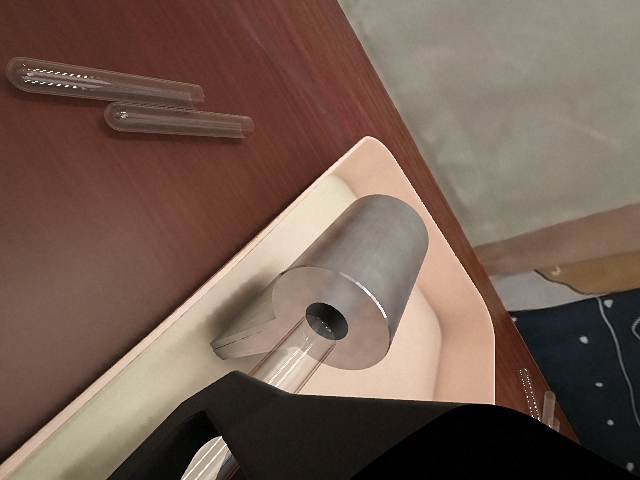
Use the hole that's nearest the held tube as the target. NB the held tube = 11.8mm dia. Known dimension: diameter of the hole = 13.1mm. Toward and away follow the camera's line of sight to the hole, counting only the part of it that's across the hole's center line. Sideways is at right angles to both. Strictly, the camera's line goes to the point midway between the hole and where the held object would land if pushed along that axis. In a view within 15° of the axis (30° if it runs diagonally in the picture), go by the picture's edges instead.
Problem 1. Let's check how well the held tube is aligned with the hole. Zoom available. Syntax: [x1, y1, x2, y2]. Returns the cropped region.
[260, 280, 390, 410]
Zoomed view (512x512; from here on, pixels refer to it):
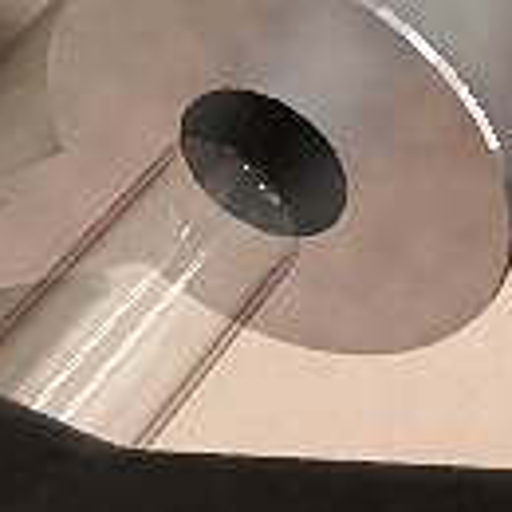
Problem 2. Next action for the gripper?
Swing the held tube's rear end 7° right and 5° to the near side, pivoting on its leading end. Move the held tube 2 mm to the near side. Then push it straight in.
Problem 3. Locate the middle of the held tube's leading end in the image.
(229, 206)
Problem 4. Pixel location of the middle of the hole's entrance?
(261, 164)
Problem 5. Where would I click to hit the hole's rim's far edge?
(228, 213)
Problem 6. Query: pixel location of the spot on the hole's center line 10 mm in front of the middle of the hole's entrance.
(195, 265)
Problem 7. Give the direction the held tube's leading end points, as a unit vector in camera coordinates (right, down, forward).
[0.56, -0.45, 0.70]
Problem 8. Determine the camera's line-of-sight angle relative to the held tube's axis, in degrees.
57°
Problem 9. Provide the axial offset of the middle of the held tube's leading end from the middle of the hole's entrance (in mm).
3 mm
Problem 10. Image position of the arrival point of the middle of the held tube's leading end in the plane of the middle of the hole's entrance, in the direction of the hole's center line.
(246, 180)
